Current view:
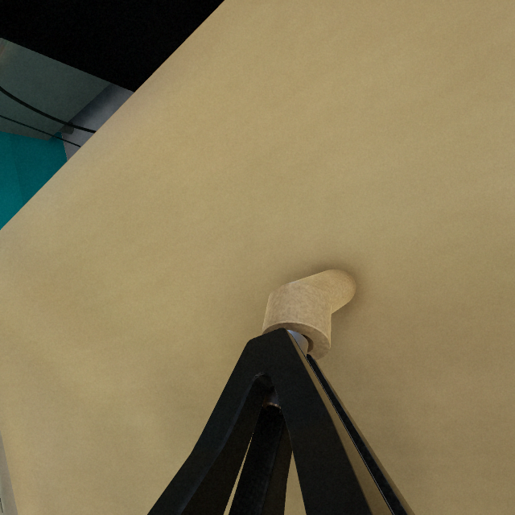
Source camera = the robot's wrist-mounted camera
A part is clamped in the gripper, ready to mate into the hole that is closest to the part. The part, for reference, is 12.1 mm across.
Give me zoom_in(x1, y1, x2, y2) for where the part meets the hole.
zoom_in(210, 280, 360, 430)
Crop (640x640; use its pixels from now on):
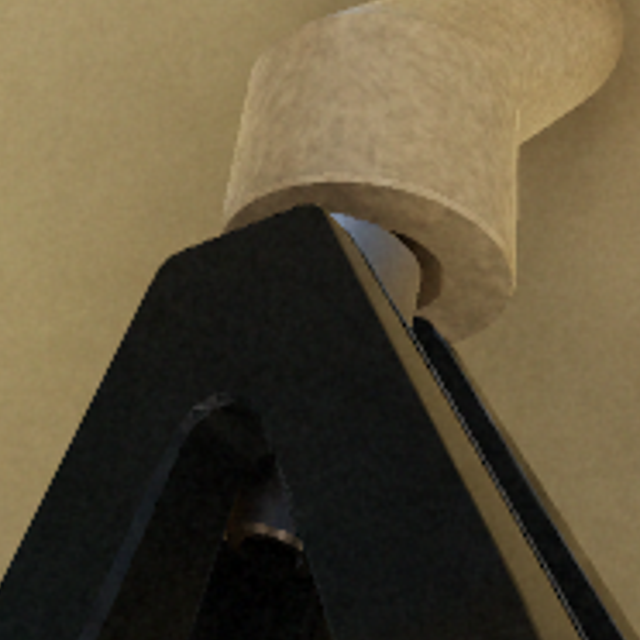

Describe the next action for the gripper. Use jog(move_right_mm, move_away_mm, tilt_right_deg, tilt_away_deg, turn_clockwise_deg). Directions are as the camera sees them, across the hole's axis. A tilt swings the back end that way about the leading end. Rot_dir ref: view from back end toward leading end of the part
jog(1.6, 6.7, 6, -3, 0)
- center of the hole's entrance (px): (362, 272)
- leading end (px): (345, 250)
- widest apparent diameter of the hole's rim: 165 px
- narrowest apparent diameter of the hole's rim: 90 px
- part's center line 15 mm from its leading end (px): (299, 433)
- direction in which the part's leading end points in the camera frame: [0.28, -0.68, 0.68]
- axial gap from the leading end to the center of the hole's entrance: 2.7 mm
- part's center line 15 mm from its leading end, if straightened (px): (322, 434)
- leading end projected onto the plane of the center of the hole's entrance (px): (348, 221)
